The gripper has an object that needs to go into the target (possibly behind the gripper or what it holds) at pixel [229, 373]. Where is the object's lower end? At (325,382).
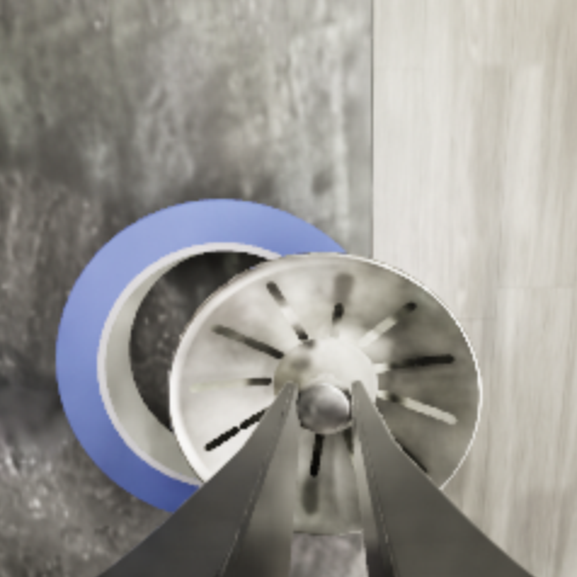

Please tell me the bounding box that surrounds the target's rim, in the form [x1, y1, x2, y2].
[104, 251, 349, 484]
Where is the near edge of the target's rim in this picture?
(242,251)
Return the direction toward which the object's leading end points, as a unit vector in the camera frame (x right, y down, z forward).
[0.00, -0.35, 0.94]
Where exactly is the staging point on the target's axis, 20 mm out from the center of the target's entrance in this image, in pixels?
(219,394)
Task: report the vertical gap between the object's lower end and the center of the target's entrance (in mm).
13.9
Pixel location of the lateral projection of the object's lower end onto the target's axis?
(222,387)
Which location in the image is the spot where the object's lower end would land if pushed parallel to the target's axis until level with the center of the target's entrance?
(322,369)
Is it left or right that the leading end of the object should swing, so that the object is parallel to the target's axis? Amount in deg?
3° left
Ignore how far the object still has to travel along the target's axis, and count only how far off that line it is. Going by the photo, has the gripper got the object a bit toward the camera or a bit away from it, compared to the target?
A bit toward the camera, 5.1 mm.
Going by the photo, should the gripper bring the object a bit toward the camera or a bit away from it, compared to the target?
A bit away from the camera, 5.1 mm.
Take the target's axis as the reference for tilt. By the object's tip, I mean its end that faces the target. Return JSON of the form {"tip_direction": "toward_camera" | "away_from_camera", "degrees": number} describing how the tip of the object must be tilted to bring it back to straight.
{"tip_direction": "away_from_camera", "degrees": 8}
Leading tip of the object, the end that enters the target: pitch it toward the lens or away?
Away
